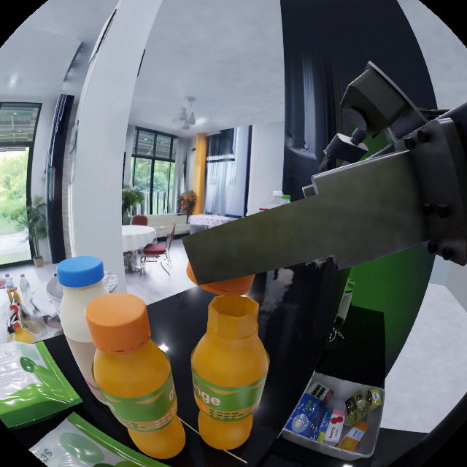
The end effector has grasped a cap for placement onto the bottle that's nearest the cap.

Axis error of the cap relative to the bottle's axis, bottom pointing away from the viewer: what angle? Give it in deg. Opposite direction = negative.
3.4
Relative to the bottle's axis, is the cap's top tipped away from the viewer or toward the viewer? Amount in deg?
Toward, 3.4°
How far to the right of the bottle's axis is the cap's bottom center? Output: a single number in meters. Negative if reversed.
-0.009
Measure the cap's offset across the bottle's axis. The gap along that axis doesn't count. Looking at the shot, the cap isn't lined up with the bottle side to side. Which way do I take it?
Right
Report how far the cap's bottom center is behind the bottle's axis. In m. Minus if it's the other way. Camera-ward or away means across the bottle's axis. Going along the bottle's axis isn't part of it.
-0.002
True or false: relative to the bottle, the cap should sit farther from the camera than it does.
True
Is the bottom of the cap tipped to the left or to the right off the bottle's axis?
Left
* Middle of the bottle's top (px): [234, 304]
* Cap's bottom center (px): [218, 278]
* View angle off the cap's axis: 63.9°
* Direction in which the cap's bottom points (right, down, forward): [-0.30, 0.93, 0.22]
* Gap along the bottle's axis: 0.016 m
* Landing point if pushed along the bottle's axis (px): [217, 305]
